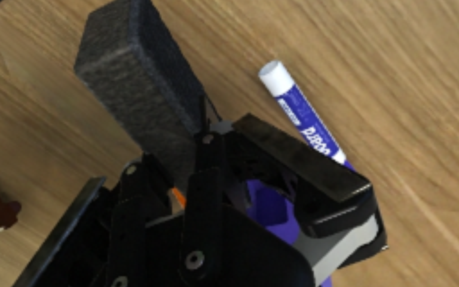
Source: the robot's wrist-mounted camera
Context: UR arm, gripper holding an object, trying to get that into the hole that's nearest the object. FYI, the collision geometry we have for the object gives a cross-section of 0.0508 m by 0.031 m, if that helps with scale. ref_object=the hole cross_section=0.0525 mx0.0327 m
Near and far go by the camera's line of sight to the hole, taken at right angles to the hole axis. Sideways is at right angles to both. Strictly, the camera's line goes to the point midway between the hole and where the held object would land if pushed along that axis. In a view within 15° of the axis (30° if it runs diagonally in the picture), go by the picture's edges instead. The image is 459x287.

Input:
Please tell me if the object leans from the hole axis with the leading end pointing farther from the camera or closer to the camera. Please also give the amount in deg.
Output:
0.0°
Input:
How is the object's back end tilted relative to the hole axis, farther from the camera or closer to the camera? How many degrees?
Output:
0.0°
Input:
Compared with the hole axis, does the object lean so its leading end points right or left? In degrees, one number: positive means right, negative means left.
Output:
-1.3
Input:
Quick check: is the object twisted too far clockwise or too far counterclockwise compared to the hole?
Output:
counterclockwise
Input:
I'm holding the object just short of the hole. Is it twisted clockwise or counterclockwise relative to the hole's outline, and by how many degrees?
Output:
Counterclockwise, 9.9 degrees.
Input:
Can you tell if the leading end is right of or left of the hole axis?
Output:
left
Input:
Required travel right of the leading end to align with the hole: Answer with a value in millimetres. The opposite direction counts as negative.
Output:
16.4
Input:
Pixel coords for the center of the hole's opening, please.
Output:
(260, 191)
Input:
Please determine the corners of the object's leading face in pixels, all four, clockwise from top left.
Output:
(199, 162), (238, 146), (254, 207), (207, 224)
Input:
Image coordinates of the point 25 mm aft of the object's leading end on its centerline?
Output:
(208, 160)
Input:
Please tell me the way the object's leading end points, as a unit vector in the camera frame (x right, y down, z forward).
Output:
[0.41, 0.66, 0.63]
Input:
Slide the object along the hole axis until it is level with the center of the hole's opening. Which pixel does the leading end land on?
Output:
(240, 203)
